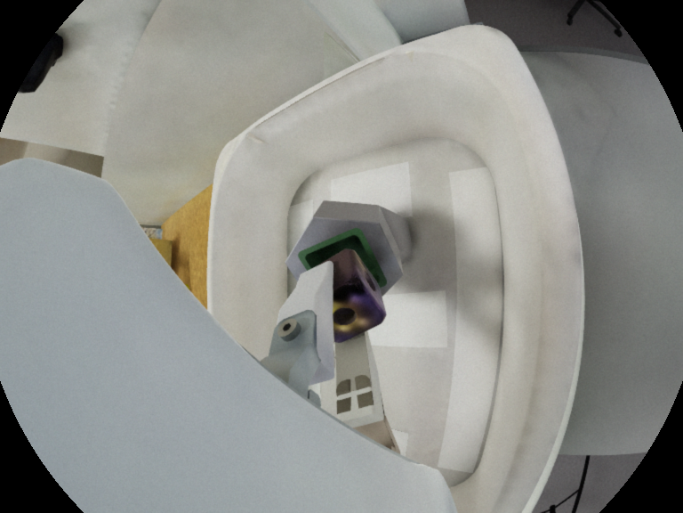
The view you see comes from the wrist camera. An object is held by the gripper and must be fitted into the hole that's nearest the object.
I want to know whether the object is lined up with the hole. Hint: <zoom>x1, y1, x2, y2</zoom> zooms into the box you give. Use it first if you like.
<zoom>270, 180, 410, 320</zoom>
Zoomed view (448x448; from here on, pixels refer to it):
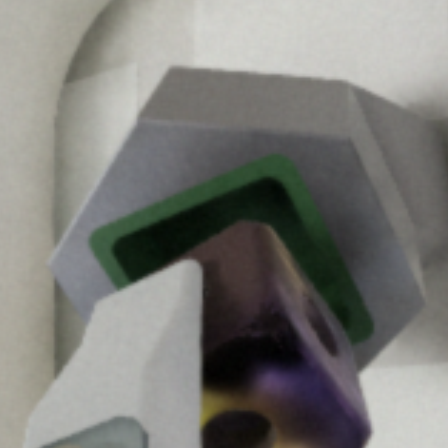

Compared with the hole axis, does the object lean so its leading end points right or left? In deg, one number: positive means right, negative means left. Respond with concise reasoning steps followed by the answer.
Leading end at (229, 316)
30 mm back along its center line: (237, 421)
If it were straight, that would be at (206, 420)
The difference has a component of 29.7 px right
At about 6.25 px/mm, that's 29.7 / 6.25 = 4.8 mm
Its rear end leans asin(4.8 / 30) = 9° that way, so its leading end points left
=> -9

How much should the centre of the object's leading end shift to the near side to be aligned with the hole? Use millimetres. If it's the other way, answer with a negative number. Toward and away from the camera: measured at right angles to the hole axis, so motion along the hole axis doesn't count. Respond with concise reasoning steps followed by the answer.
Leading end at (229, 316), hole at (232, 286)
Gap along the axis ≈ 10.0 mm
Pushed straight in, it lands at (235, 288)
Its miss has a component of 1.0 px to the far side
Scale that way ≈ 4.18 px/mm
Offset = 1.0 / 4.18 = 0.2 mm
=> 0.2

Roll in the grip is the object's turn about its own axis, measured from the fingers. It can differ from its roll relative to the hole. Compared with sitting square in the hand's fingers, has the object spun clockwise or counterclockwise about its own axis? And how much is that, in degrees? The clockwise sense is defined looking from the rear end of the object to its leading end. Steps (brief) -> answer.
Across its leading end, its midline runs from (158, 356) to (305, 273)
Square in the fingers, that would run from (153, 350) to (309, 279)
So it's rolled about 6° counterclockwise
=> 6° counterclockwise

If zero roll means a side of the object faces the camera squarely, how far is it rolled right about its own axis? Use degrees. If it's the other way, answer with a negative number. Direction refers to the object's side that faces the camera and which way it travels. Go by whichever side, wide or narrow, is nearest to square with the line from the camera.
-30

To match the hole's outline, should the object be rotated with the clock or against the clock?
with

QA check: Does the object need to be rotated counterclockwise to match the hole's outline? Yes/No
No
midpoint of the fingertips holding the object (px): (202, 363)
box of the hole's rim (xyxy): [105, 171, 356, 382]
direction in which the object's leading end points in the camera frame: [-0.04, -0.49, 0.87]
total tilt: 9°
